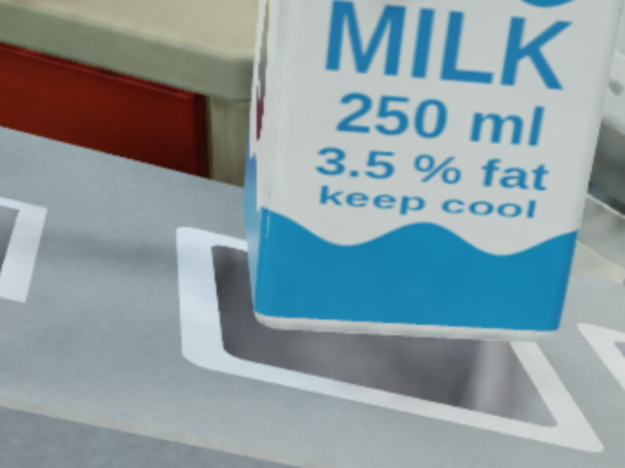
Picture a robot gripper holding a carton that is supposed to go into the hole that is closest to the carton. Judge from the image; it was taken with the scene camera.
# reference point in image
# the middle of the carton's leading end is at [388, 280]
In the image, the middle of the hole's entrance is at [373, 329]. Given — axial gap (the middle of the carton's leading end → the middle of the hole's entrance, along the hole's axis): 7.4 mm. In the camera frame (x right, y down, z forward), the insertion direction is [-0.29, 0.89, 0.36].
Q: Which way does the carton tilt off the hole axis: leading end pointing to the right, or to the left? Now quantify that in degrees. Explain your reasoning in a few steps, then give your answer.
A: Leading end at [388, 280]
30 mm back along its center line: [418, 64]
If it were straight, that would be at [455, 67]
The difference has a component of 36.8 px to the left
At about 7.78 px/mm, that's 36.8 / 7.78 = 4.7 mm
Its tail end leans asin(4.7 / 30) = 9° that way, so its leading end points to the right
=> right, 9 degrees
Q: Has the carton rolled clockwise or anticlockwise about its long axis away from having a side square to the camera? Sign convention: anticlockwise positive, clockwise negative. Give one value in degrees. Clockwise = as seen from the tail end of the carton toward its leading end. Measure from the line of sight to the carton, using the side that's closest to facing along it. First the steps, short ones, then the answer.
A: Across its leading end, its midline runs from [248, 271] to [524, 288]
Square to the camera, that would run from [249, 261] to [527, 299]
So it's rolled about 11° anticlockwise
=> 11
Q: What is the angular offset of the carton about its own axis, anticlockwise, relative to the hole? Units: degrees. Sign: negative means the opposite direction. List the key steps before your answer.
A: Across its leading end, its midline runs from [248, 271] to [524, 288]
Matched to the hole, that would run from [248, 271] to [524, 288]
So it's rolled about 0°
=> 0
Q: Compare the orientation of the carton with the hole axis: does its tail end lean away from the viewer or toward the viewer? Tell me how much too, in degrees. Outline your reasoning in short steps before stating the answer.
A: If it were straight, the carton would be seen about 74° from end-on
It's seen about 67° from end-on
Its tail end leans 74 - 67 = 7° toward the viewer, so its leading end points away from the viewer
=> toward, 7 degrees
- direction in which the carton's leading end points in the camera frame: [-0.12, 0.87, 0.47]
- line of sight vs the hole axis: 72 degrees
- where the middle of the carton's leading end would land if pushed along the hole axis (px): [373, 328]
